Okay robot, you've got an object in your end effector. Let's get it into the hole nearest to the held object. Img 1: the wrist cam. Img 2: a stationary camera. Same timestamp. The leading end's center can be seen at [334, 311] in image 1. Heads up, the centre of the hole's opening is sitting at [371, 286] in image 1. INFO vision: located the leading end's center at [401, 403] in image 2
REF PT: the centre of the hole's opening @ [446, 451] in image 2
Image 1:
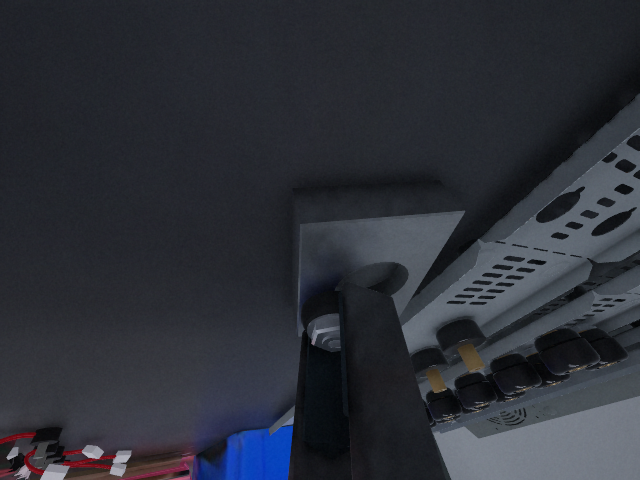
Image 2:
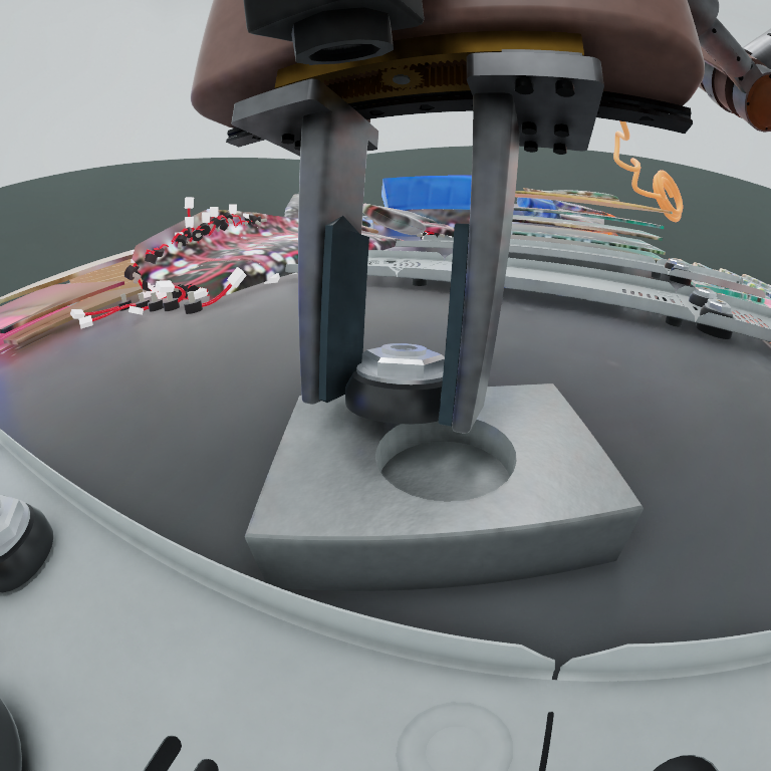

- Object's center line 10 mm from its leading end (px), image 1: [335, 332]
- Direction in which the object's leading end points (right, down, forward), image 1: [-0.01, -0.67, 0.74]
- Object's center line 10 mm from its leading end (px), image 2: [403, 366]
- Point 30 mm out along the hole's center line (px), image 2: [449, 329]
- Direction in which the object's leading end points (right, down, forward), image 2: [-0.03, 0.96, 0.28]
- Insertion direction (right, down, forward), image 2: [0.05, 0.89, 0.46]
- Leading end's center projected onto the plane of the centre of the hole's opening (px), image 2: [401, 416]
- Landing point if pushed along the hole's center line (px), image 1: [332, 302]

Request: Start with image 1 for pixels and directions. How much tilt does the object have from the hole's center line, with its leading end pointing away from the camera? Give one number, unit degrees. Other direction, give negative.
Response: +8.3

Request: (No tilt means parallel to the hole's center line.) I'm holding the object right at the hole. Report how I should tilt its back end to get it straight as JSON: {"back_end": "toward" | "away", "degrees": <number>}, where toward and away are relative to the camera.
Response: {"back_end": "away", "degrees": 8.3}

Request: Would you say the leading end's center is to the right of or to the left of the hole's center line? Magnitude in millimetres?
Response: 18.7 mm left

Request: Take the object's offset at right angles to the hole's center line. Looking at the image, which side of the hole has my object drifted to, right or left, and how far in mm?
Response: Left, 18.7 mm

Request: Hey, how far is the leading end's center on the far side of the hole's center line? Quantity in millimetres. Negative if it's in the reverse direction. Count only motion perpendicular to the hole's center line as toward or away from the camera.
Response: +4.3

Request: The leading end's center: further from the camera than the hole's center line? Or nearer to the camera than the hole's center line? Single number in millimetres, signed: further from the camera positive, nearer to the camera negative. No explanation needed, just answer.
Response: +4.3

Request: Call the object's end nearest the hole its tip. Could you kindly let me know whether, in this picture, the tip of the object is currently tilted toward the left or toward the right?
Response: The tip is tilted toward the right.

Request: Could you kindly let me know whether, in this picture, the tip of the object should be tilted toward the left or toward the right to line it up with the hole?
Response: The tip should be tilted toward the left.
